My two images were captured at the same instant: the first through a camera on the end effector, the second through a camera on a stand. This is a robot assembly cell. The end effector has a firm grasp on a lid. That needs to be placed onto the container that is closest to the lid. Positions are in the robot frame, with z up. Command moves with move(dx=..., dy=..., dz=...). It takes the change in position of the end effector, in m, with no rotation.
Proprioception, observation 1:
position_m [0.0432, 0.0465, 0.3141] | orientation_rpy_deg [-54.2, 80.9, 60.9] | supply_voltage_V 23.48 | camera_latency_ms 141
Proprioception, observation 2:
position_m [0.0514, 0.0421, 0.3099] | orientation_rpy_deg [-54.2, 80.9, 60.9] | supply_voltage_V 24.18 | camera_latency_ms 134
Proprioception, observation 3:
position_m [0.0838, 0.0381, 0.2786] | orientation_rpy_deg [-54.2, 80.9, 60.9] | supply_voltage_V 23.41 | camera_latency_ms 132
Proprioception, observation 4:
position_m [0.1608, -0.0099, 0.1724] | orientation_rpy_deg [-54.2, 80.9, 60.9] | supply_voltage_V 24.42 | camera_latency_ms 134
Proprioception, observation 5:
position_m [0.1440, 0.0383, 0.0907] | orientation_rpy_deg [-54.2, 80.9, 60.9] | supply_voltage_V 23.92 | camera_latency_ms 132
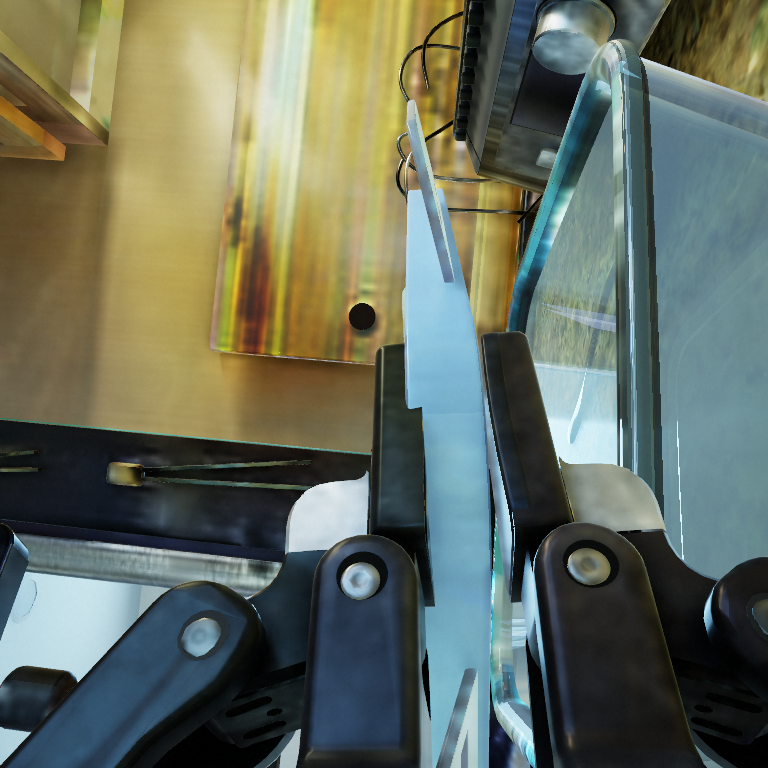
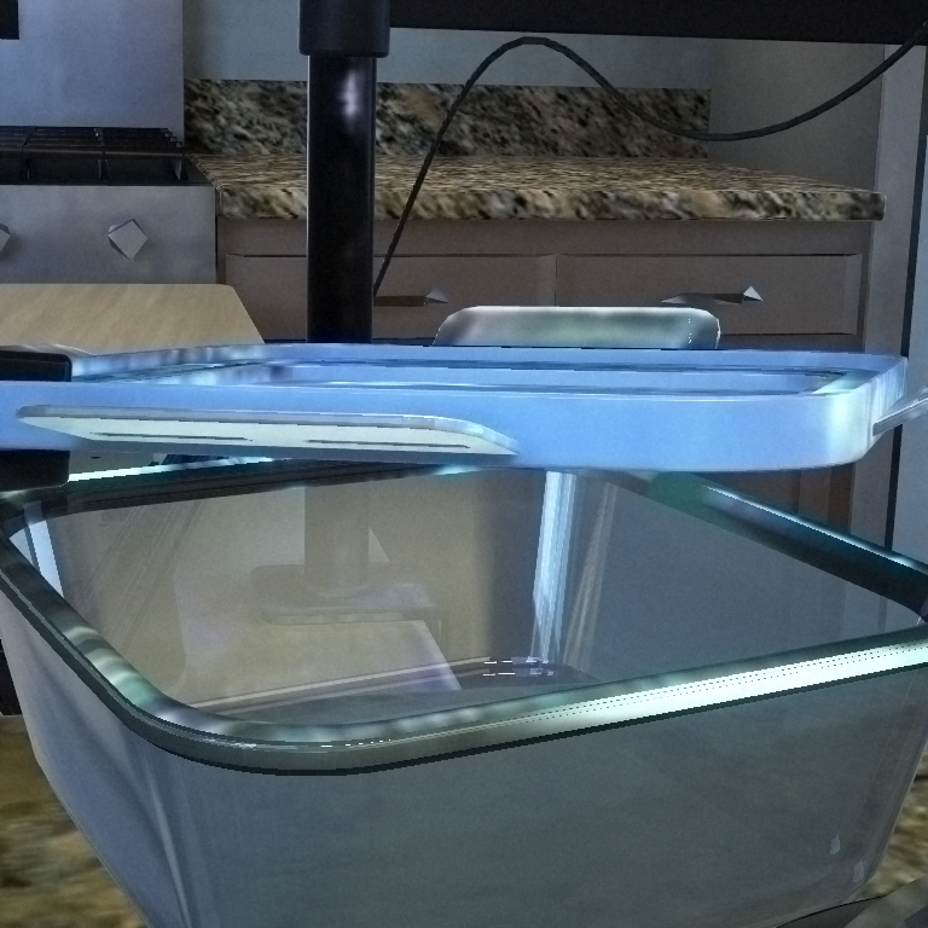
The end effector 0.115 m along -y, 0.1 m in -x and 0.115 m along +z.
move(dx=-0.1000, dy=-0.1150, dz=0.1150)
